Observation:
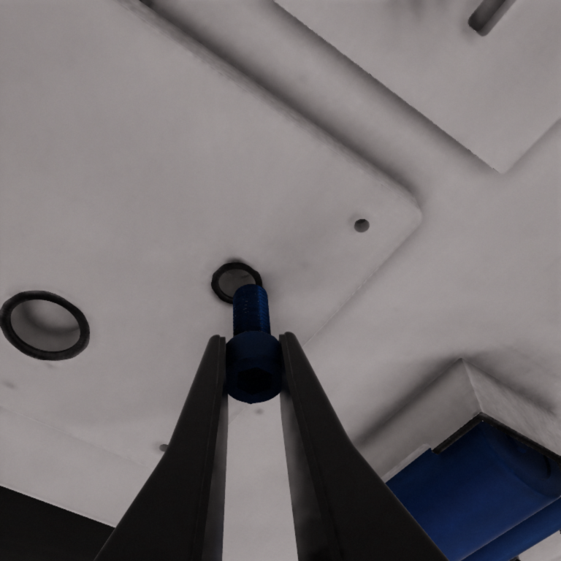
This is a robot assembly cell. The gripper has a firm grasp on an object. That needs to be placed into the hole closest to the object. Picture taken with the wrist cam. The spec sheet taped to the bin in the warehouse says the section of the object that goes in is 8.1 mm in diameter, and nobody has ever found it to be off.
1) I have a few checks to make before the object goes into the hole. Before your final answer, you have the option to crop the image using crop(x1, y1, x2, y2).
crop(170, 230, 350, 410)
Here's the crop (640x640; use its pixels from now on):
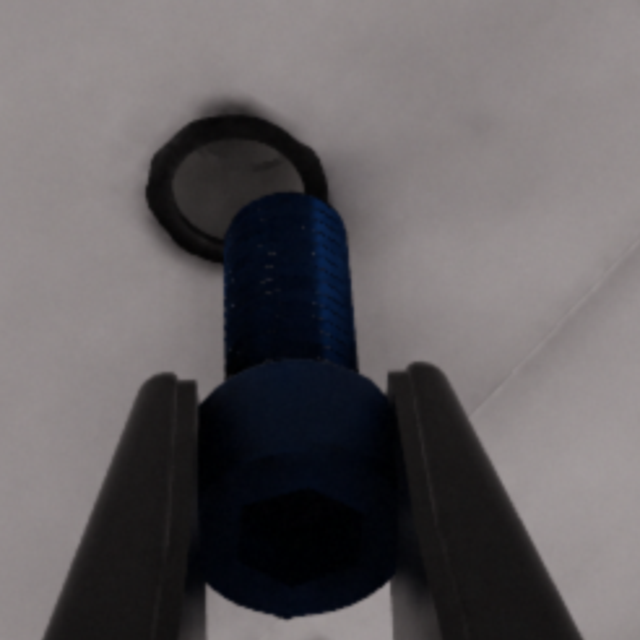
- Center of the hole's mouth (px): [238, 194]
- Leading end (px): [285, 237]
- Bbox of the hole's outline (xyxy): [172, 139, 304, 247]
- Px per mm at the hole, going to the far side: 12.4
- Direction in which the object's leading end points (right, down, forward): [-0.07, -0.56, 0.82]
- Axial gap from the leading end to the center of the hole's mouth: 2 mm
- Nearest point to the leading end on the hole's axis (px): [236, 209]
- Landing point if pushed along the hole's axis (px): [286, 221]

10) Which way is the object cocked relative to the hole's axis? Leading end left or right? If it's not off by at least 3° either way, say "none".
Left

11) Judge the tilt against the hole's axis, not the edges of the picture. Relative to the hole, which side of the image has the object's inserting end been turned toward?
Left

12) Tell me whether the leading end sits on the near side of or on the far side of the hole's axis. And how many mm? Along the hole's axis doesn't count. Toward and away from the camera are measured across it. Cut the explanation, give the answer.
2 mm to the far side
